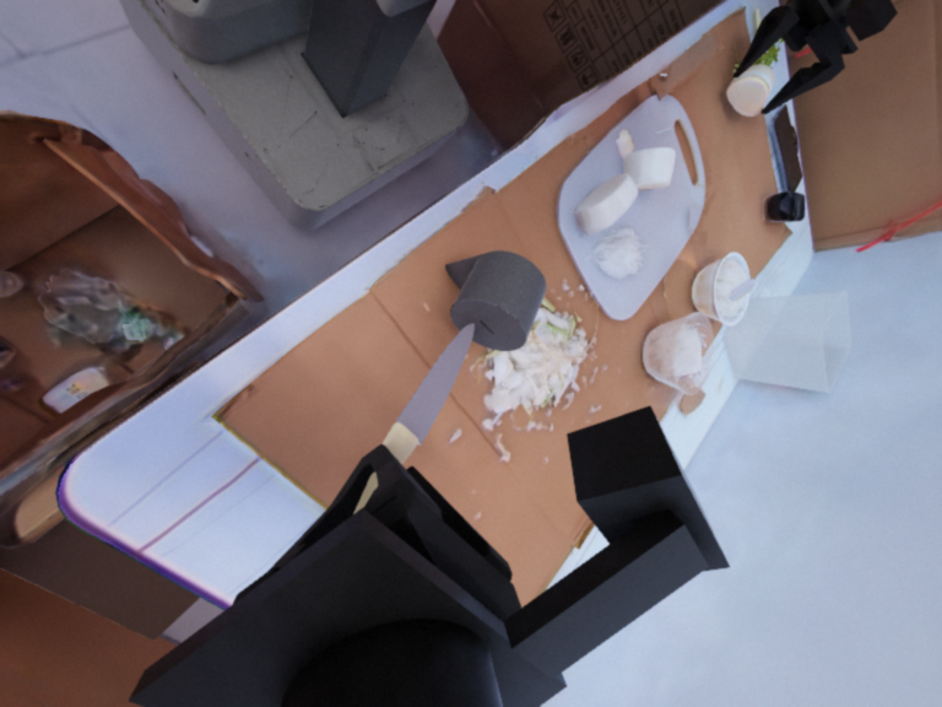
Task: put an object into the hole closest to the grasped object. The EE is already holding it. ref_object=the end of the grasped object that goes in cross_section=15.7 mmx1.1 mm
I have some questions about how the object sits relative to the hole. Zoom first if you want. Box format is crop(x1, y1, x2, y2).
crop(410, 280, 540, 410)
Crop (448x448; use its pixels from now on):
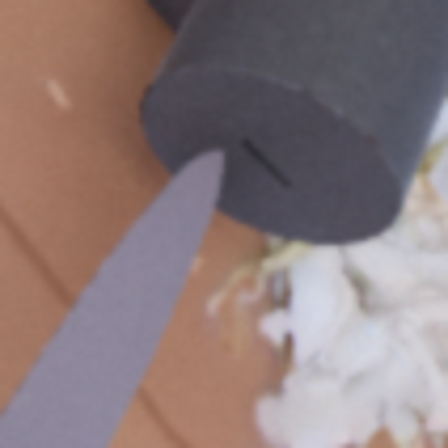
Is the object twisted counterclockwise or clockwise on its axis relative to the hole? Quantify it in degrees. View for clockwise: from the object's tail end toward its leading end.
Can't tell exactly from this view: somewhere between 9° clockwise and 19° counterclockwise. A closer look or another angle would help.
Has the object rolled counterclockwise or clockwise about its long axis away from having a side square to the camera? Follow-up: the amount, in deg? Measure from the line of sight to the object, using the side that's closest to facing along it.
Hard to tell from this view: probably between 45° clockwise and 18° clockwise. A closer look or another angle would help.
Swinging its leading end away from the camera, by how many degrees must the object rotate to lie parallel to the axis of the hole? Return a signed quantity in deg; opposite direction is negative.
-12
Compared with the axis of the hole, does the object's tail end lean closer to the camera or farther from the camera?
Closer
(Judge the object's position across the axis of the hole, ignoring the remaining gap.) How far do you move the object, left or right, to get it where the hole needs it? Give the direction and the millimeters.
10.6 mm right
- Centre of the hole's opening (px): (267, 164)
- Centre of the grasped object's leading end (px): (220, 151)
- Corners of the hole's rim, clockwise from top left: (240, 142), (246, 140), (292, 185), (286, 187)
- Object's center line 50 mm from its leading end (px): (124, 312)
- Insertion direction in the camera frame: [0.39, -0.81, 0.44]
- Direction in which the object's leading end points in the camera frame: [0.39, -0.69, 0.62]
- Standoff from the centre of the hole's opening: 3.4 mm
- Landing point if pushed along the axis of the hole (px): (226, 140)
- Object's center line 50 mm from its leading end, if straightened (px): (126, 340)
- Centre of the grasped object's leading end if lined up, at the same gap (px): (261, 176)
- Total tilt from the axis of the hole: 13°
